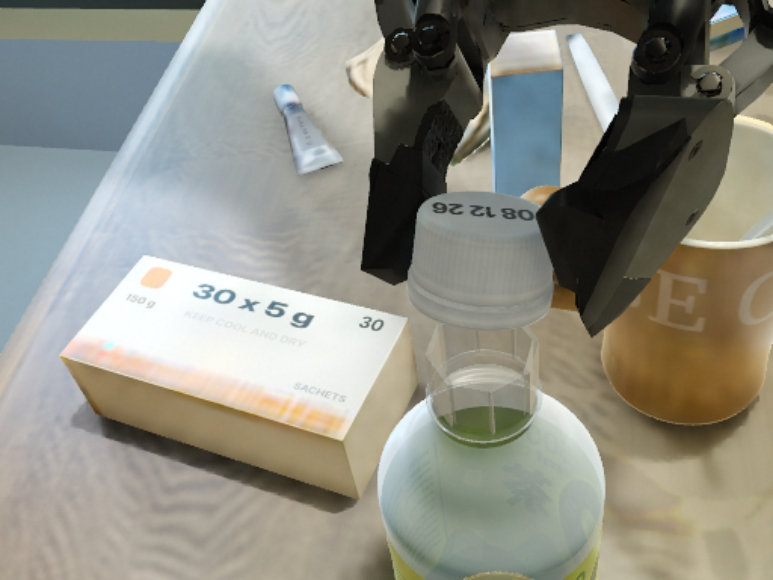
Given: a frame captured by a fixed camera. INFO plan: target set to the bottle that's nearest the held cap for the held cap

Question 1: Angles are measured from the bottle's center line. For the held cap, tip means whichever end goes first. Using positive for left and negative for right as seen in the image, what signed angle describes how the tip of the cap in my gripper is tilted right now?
10°
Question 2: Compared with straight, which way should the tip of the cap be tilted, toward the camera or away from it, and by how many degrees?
Away from the camera, 21°
